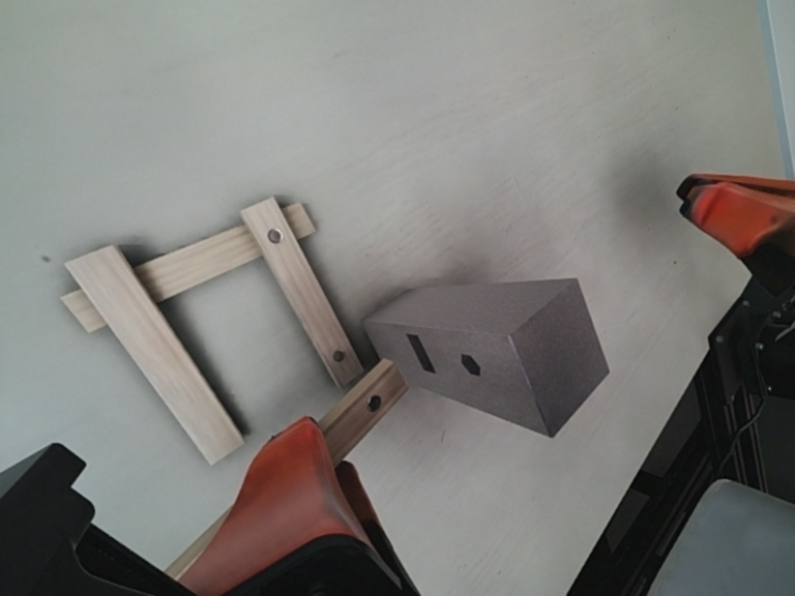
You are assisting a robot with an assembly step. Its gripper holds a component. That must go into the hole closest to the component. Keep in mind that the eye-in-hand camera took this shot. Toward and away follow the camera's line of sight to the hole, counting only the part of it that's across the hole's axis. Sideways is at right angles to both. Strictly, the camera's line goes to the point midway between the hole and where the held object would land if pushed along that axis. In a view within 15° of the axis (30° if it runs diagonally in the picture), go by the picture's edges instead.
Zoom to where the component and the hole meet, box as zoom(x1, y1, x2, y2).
zoom(240, 270, 450, 480)
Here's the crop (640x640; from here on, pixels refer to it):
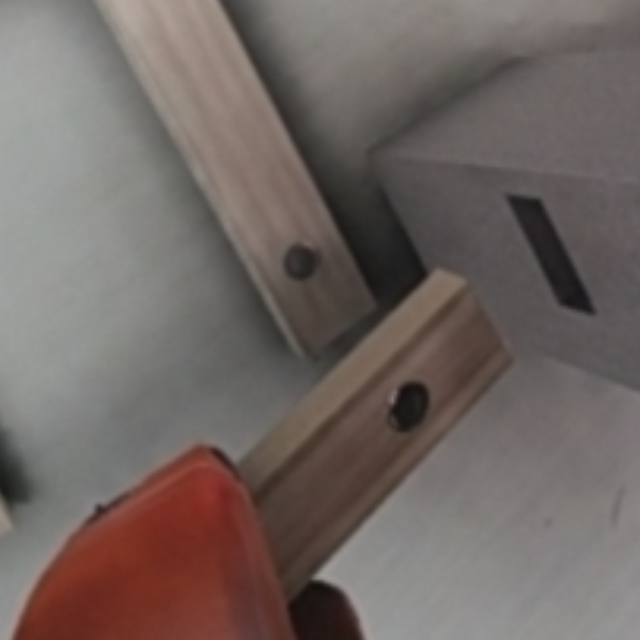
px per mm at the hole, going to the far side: 2.5
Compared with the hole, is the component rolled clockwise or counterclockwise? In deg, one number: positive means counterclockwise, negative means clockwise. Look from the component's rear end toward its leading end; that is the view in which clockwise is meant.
-11
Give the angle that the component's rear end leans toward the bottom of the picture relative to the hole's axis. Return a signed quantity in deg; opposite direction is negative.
8
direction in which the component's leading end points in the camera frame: [0.67, -0.59, 0.44]
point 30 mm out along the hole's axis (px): (401, 367)
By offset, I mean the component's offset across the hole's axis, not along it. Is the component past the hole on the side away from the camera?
Yes
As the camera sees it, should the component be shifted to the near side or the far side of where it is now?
the near side
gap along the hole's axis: 0.0149 m
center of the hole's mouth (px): (550, 254)
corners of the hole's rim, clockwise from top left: (504, 193), (541, 199), (598, 316), (559, 305)
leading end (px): (476, 314)
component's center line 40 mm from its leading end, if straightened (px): (257, 480)
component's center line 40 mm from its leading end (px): (283, 513)
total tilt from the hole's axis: 8°
